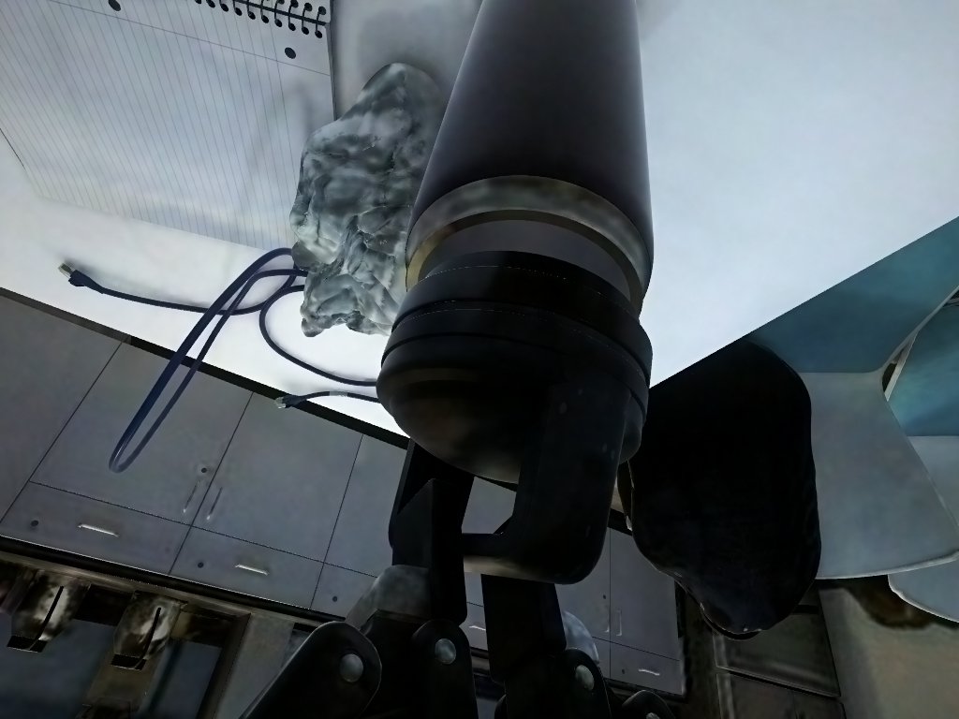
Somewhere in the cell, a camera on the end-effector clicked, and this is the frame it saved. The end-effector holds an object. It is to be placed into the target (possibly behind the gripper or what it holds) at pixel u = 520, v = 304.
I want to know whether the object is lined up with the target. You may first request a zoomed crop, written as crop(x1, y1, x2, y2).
crop(250, 120, 760, 630)
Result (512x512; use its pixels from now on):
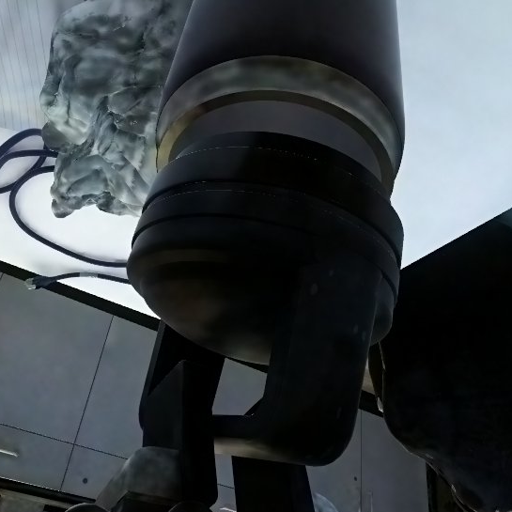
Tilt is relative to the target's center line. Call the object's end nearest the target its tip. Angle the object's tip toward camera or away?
away
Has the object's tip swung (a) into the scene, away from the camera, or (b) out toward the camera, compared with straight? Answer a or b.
b
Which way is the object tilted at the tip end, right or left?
Right
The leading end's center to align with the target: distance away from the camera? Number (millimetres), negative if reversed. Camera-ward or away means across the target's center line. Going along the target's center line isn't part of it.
3
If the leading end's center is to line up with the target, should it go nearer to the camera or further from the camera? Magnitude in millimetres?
Further, 3 mm
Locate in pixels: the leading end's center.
(276, 203)
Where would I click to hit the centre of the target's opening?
(271, 184)
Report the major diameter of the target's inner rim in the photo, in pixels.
214 px
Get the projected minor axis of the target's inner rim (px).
143 px
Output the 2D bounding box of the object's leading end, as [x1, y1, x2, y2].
[170, 131, 391, 255]
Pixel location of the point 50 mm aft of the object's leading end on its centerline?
(242, 357)
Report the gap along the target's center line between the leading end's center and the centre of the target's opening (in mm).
10 mm
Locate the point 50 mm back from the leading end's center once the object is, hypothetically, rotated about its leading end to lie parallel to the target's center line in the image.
(259, 351)
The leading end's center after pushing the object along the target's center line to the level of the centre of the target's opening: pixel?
(279, 179)
